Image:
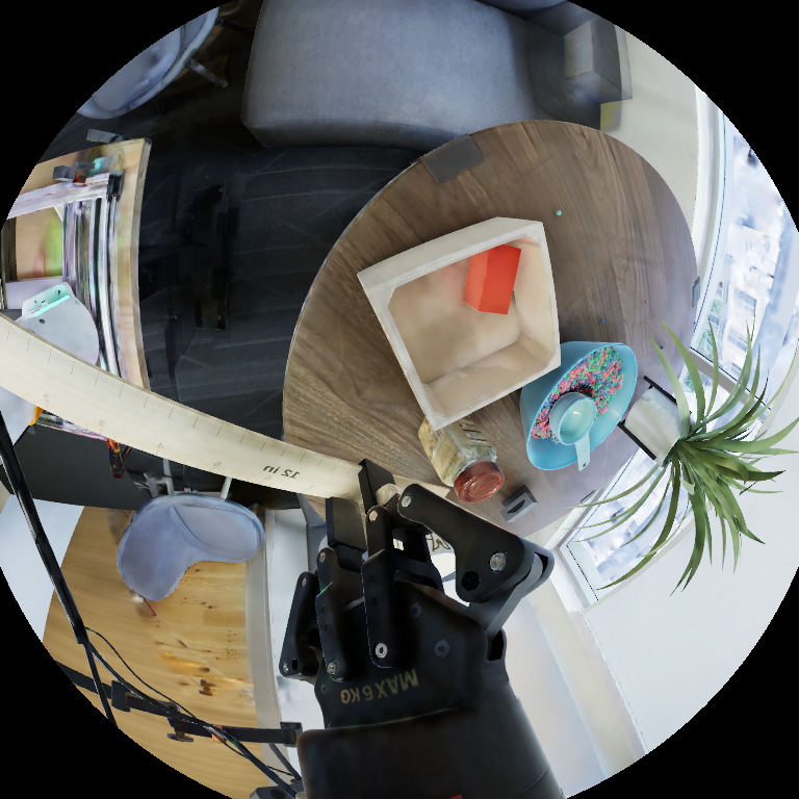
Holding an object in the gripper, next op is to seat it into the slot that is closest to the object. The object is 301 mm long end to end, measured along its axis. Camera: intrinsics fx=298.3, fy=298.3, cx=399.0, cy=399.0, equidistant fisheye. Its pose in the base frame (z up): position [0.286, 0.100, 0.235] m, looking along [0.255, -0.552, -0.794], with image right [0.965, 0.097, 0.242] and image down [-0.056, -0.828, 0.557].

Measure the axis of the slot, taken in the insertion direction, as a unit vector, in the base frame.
[0.74, -0.63, -0.23]
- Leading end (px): (436, 501)

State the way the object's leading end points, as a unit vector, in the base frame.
[0.73, -0.64, -0.24]
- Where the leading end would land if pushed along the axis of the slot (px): (515, 510)
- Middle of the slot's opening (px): (516, 507)

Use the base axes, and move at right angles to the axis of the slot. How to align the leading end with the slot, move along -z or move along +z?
-z

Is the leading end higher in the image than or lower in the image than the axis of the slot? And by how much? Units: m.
0.0041 m lower

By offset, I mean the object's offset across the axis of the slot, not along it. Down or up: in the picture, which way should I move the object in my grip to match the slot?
up
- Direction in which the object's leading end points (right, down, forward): [0.59, 0.35, 0.73]

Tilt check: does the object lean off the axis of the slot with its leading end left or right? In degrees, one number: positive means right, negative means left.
-1

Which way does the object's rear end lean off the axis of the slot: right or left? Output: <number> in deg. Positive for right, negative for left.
1
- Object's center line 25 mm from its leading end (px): (419, 498)

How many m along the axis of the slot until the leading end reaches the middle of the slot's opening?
Can't tell exactly from nearly end-on: about 0.2340 to 0.2820 m. A side view would settle it.

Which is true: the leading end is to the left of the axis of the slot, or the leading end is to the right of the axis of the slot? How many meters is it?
0.0015 m left

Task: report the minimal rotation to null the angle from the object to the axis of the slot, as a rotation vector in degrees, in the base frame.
[0, 0, 0]
